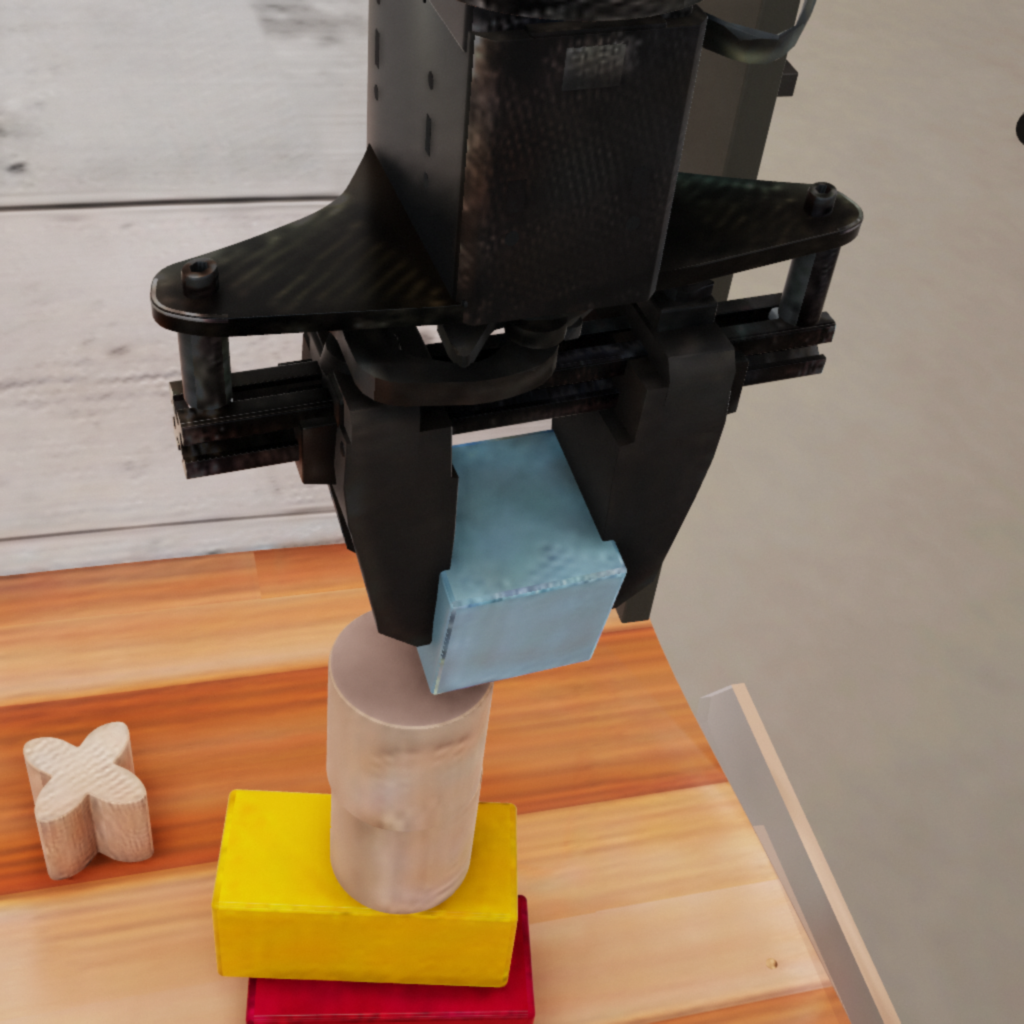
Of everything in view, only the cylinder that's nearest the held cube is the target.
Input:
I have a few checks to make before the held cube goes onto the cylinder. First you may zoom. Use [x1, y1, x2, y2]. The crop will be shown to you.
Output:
[270, 270, 790, 790]
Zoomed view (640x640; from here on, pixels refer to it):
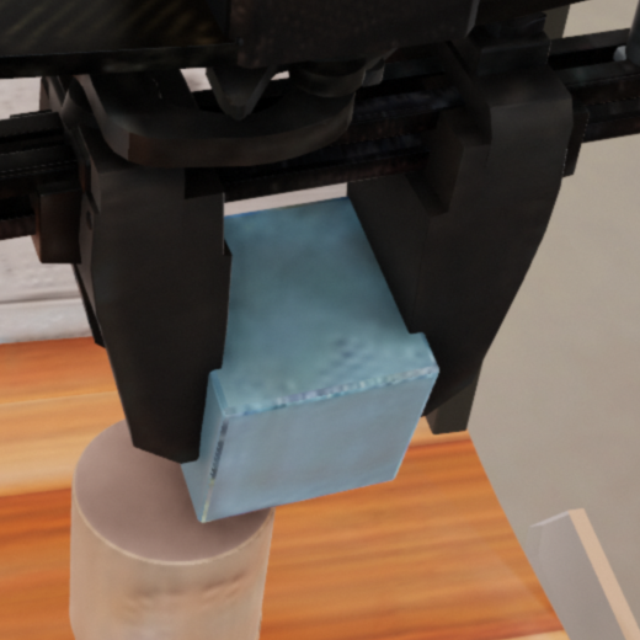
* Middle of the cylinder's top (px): (175, 482)
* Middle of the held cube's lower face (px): (267, 413)
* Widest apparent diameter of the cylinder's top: 205 px
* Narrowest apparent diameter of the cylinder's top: 154 px
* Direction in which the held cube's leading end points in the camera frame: [-0.15, 0.59, 0.80]
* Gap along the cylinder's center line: 8.0 mm
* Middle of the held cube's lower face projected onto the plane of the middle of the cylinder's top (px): (262, 451)
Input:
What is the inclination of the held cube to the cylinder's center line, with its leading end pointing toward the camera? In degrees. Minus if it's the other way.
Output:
-11
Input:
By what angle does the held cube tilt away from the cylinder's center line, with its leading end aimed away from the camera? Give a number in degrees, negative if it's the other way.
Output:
11
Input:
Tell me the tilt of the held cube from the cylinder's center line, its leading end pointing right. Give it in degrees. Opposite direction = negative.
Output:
-3
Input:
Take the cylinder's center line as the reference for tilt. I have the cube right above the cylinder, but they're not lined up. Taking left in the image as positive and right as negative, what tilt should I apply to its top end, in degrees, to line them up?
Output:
3°
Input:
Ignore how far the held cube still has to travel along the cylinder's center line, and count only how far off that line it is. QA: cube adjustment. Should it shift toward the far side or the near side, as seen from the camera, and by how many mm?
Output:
Near side, 7.6 mm
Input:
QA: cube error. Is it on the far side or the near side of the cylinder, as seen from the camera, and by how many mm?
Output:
Far side, 7.6 mm
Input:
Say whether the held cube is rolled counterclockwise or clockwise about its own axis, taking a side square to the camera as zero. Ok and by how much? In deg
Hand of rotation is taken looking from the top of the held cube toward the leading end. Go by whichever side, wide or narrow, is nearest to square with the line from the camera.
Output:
29° counterclockwise
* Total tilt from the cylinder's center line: 11°
